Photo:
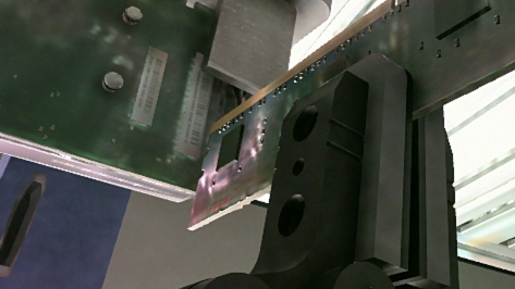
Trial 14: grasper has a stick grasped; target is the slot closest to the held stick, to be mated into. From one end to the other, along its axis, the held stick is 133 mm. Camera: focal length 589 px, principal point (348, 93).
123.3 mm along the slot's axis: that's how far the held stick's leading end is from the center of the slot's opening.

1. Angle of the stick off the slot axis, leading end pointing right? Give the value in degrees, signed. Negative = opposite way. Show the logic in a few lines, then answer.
Leading end at (202, 174)
50 mm back along its center line: (320, 102)
If it were straight, that would be at (318, 105)
The difference has a component of 2.5 px right
At about 4.04 px/mm, that's 2.5 / 4.04 = 0.6 mm
Its tail end leans asin(0.6 / 50) = 1° that way, so its leading end points left
Final answer: -1
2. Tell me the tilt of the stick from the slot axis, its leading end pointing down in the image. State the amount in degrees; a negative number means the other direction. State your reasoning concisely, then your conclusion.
Leading end at (202, 174)
50 mm back along its center line: (320, 102)
If it were straight, that would be at (318, 105)
The difference has a component of 3.5 px up in the image
At about 4.13 px/mm, that's 3.5 / 4.13 = 0.8 mm
Its tail end leans asin(0.8 / 50) = 1° that way, so its leading end points down in the image
Final answer: +1
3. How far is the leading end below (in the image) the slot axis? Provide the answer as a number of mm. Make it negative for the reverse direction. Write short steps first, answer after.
Leading end at (202, 174), slot at (19, 221)
Gap along the axis ≈ 123.3 mm
Pushed straight in, it lands at (53, 264)
Its miss has a component of 36.6 px down in the image
Scale that way ≈ 2.56 px/mm
Offset = 36.6 / 2.56 = 14.3 mm
Final answer: +14.3
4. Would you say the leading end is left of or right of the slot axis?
Right
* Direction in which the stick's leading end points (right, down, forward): [-0.66, 0.40, 0.64]
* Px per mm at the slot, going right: 2.7
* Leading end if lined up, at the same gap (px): (152, 108)
